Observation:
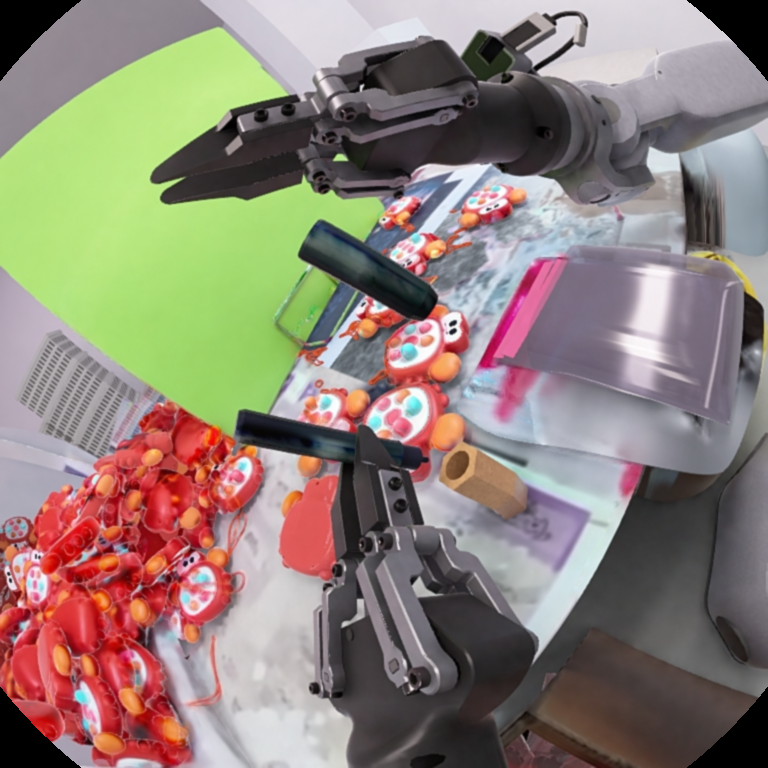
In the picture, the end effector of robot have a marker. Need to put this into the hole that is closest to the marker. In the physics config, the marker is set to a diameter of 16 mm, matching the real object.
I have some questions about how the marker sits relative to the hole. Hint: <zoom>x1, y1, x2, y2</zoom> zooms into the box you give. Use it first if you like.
<zoom>330, 350, 500, 520</zoom>
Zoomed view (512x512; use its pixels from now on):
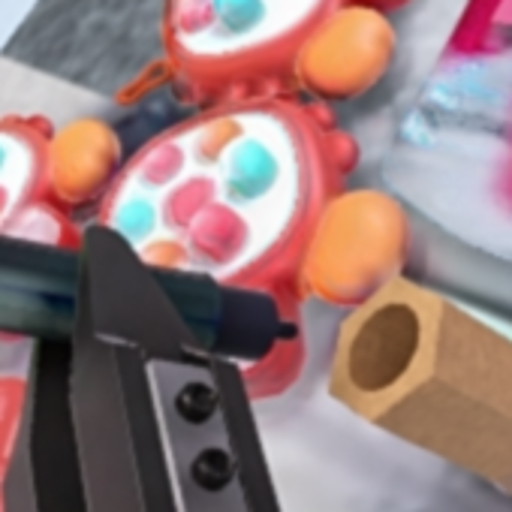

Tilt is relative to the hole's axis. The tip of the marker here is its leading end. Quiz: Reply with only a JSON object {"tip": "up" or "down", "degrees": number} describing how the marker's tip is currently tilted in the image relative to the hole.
{"tip": "up", "degrees": 16}

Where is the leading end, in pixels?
(297, 332)

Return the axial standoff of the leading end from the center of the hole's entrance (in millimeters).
19.2 mm

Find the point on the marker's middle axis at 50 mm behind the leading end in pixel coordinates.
(41, 290)

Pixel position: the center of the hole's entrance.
(383, 346)

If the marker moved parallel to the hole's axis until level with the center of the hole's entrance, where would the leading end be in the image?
(368, 369)

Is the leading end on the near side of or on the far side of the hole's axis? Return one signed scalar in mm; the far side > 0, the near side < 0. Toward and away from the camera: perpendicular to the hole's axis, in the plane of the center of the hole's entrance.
+0.5

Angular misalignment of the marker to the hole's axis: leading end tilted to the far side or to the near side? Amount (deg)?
Far side, 2 degrees

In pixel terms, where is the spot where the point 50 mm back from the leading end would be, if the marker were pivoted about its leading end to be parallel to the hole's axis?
(70, 207)
